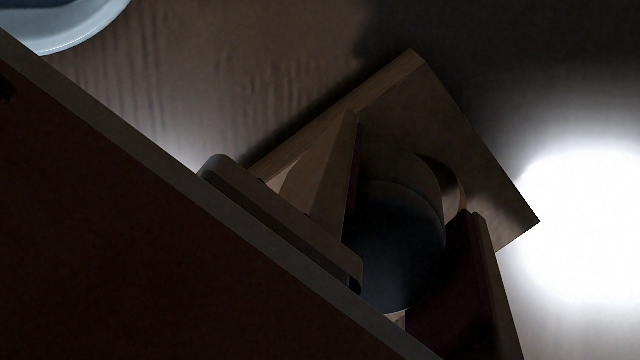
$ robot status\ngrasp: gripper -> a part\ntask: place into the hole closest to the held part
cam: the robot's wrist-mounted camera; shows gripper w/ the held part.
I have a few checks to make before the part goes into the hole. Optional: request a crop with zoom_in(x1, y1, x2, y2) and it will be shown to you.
zoom_in(230, 0, 590, 360)
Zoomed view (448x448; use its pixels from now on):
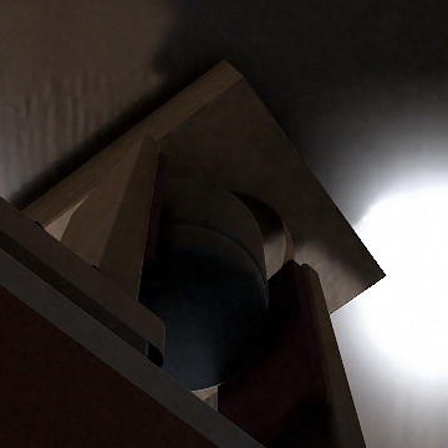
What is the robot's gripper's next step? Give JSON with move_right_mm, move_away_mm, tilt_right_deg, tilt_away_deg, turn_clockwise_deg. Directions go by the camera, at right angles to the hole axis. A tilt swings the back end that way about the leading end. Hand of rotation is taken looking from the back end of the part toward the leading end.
{"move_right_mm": 6.8, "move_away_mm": 10.9, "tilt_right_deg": 8, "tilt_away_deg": -7, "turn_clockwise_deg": 0}
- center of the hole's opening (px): [220, 261]
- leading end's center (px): [182, 252]
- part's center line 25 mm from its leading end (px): [179, 317]
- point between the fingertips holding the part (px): [194, 246]
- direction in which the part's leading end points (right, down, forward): [0.09, -0.42, 0.90]
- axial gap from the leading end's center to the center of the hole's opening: 19.3 mm
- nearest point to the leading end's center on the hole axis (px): [231, 292]
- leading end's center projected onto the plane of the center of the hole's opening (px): [176, 225]
